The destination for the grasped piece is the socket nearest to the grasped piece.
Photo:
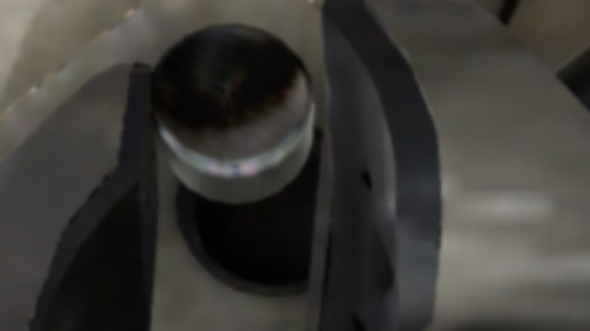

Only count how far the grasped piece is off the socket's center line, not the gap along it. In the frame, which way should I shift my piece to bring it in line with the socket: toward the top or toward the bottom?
bottom
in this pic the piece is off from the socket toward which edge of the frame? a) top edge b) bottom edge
a
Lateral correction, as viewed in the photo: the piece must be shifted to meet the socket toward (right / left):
Right
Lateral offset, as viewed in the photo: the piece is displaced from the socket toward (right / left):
Left
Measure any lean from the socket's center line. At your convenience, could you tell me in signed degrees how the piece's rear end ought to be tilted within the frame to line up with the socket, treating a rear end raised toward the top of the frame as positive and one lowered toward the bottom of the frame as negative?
-3°
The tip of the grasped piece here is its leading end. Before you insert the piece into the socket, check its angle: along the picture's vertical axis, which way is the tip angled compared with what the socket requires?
Down
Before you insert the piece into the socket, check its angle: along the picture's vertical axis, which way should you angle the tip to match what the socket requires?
Up
